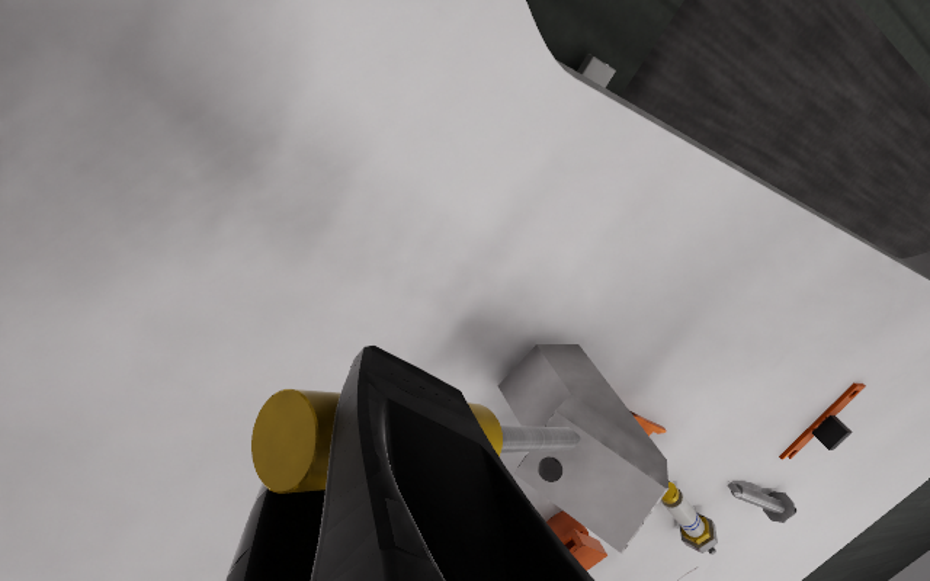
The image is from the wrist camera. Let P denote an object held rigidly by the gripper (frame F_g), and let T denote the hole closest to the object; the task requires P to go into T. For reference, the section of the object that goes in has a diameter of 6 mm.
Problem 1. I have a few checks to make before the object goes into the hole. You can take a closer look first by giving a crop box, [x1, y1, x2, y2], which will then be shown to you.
[480, 330, 680, 530]
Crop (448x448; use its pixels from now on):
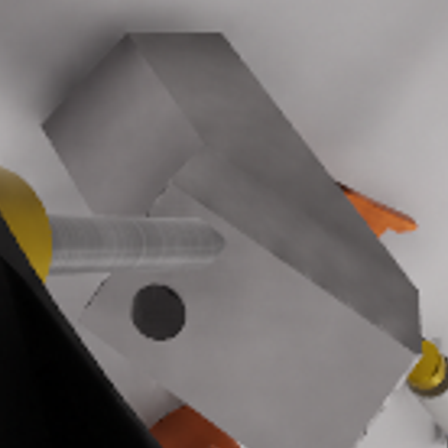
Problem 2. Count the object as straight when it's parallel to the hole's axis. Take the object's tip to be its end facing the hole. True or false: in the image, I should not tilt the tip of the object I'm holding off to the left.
False
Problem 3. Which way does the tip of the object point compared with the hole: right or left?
Right
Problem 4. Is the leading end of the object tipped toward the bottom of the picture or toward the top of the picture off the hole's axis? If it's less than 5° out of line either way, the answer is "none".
down
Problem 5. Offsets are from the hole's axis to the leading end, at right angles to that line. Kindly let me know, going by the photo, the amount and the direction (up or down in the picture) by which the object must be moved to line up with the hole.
Down, 12.2 mm
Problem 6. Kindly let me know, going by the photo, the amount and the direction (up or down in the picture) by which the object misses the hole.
Up, 12.2 mm
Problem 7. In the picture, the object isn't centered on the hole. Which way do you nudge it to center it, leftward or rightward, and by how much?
Leftward, 9.3 mm
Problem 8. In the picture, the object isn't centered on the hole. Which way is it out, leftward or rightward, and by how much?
Rightward, 9.3 mm
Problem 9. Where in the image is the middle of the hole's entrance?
(157, 312)
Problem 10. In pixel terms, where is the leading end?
(216, 243)
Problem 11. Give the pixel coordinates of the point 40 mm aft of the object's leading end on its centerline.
(47, 244)
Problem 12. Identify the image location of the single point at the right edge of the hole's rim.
(186, 314)
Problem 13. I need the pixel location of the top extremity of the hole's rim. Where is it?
(157, 283)
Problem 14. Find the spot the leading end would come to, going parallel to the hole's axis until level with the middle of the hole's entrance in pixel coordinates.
(227, 225)
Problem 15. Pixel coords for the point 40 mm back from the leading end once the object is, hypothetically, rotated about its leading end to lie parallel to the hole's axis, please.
(164, 331)
